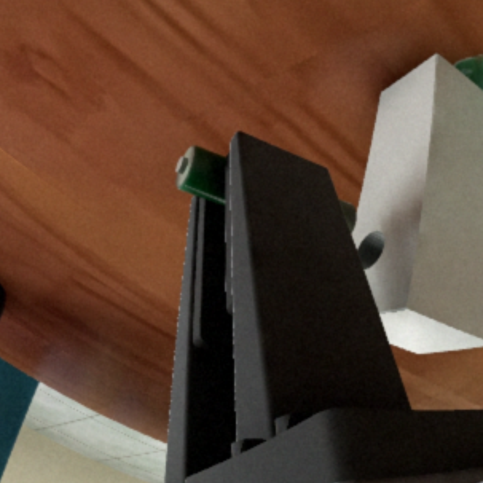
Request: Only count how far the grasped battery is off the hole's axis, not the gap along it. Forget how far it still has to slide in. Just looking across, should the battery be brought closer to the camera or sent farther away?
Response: farther away
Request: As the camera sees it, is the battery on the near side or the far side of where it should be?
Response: the near side
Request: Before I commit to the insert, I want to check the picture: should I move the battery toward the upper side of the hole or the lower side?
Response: Move it toward the lower side in the picture.
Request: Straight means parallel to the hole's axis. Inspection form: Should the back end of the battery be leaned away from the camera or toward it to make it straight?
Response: The back end should be leaned 5.2° away from the camera.
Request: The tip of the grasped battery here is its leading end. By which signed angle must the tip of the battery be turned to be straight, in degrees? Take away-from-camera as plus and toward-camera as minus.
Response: -5.2°
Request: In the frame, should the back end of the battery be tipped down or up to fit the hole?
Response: up
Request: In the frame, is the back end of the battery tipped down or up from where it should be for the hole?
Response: down
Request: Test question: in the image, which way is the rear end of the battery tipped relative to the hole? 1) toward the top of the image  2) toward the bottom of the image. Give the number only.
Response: 2
